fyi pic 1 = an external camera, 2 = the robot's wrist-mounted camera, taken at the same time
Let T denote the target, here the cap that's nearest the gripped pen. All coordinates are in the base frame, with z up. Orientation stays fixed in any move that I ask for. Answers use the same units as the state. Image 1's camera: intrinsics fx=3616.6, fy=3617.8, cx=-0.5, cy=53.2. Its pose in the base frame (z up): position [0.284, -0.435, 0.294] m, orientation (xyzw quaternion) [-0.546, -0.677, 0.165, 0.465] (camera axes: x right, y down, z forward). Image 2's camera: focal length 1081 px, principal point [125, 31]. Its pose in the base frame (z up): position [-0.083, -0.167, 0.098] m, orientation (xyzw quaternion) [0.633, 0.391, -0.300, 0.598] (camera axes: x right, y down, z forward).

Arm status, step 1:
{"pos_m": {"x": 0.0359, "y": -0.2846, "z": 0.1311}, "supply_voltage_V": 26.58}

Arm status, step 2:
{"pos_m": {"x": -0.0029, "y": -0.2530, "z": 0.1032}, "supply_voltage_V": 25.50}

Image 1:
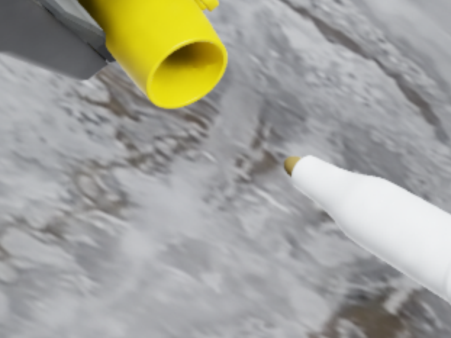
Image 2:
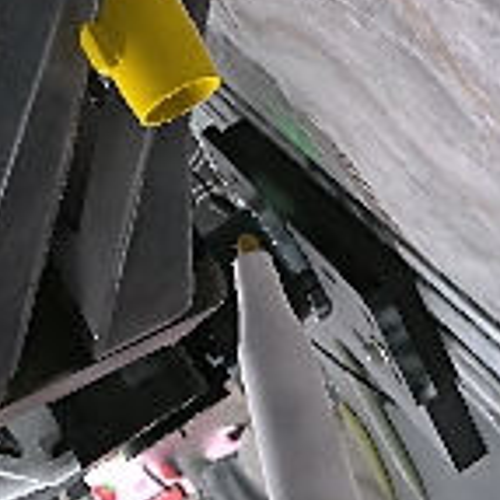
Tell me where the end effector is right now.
{"x": -0.0029, "y": -0.2530, "z": 0.1032}
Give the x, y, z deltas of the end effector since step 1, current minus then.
{"x": -0.0388, "y": 0.0316, "z": -0.0279}
